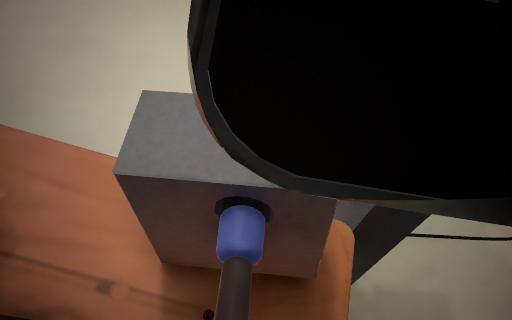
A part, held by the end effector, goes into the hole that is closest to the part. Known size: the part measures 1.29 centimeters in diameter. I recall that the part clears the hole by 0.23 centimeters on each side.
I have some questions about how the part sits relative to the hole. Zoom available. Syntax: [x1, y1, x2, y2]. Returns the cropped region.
[160, 150, 330, 320]
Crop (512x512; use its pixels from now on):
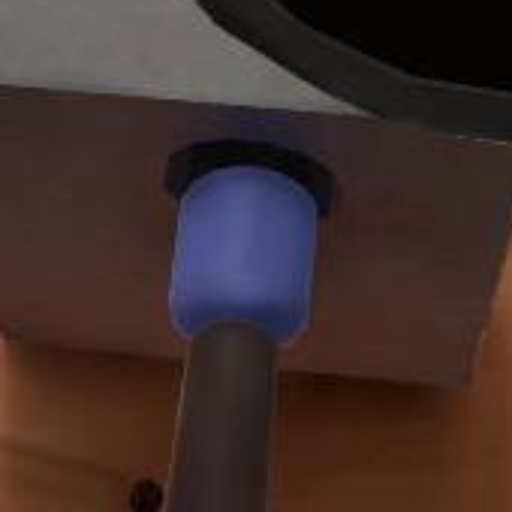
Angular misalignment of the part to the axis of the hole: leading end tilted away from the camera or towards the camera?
away
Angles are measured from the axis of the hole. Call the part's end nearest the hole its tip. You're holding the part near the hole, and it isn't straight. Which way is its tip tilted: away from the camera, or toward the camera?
away
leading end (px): (251, 192)
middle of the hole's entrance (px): (251, 186)
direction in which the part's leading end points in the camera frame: [0.08, -0.77, 0.64]
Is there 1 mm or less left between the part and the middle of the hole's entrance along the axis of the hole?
yes
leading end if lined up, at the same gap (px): (250, 189)
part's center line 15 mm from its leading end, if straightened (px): (229, 341)
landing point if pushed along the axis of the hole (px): (252, 188)
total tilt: 5 deg
